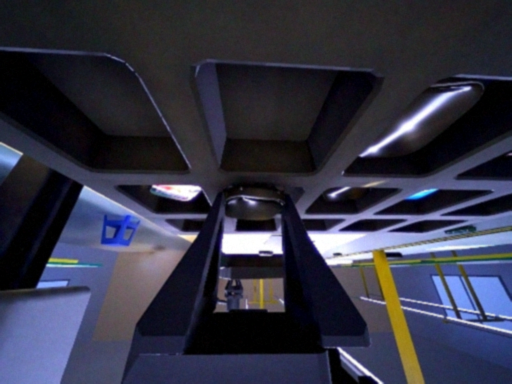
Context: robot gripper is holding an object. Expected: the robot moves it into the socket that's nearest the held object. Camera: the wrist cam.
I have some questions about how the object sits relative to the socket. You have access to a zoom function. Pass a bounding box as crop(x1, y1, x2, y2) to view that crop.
crop(140, 50, 390, 300)
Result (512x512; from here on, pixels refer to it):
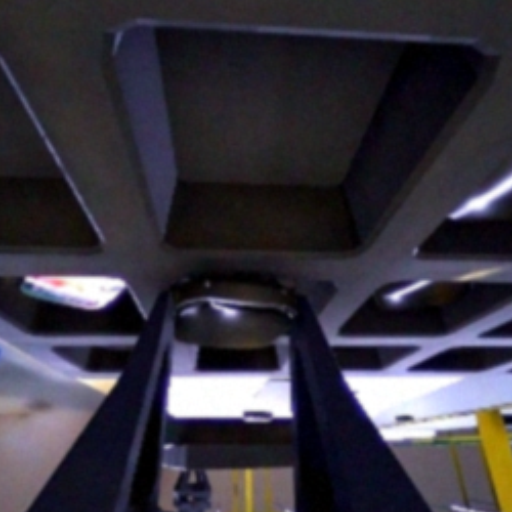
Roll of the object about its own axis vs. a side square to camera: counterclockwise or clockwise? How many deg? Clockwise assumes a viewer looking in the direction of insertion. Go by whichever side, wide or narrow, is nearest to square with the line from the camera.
10.5° clockwise
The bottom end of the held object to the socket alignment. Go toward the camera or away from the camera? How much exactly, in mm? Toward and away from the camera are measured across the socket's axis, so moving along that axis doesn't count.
Can't tell exactly from this view: probably between 13.0 mm away and 23.0 mm away. A closer look or another angle would help.
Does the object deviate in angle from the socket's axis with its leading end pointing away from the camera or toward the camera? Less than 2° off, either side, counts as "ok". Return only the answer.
ok
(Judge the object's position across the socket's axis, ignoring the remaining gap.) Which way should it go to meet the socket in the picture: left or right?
Right
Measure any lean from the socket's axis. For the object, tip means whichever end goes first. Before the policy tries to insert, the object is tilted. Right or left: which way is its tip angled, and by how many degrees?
Right, 1.7 degrees
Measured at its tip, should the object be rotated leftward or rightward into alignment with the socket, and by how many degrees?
Leftward, 1.7°
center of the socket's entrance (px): (249, 313)
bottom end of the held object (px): (230, 300)
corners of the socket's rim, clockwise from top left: (169, 278), (344, 281), (302, 336), (184, 335)
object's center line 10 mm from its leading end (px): (229, 326)
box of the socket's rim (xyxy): [169, 278, 344, 336]
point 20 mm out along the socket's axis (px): (250, 359)
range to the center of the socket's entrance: 15.2 cm
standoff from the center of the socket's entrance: 2.8 mm
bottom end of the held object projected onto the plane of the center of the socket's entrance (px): (230, 294)
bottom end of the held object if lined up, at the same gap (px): (249, 319)
